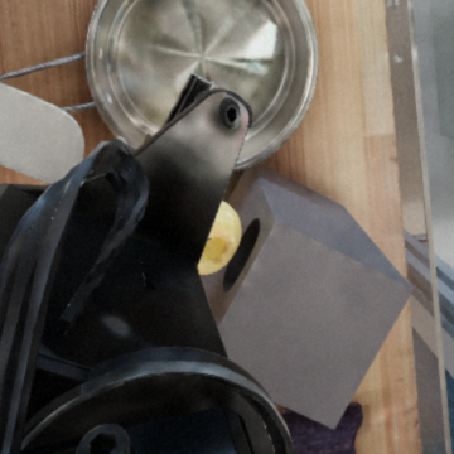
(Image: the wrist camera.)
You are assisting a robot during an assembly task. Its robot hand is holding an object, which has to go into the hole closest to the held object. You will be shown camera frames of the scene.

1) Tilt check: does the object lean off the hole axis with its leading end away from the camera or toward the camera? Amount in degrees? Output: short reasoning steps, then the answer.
If it were straight, the object would be seen about 75° from end-on
It's seen about 68° from end-on
Its tail end leans 75 - 68 = 7° toward the camera, so its leading end points away from the camera
Answer: 7° away
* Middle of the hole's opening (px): (241, 254)
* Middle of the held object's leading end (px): (234, 249)
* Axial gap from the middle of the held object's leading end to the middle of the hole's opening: 3.0 mm
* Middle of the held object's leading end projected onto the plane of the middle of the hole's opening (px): (242, 252)
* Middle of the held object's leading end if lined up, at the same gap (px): (233, 250)
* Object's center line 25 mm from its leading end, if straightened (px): (171, 217)
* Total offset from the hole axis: 0.7 mm
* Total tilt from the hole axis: 7°
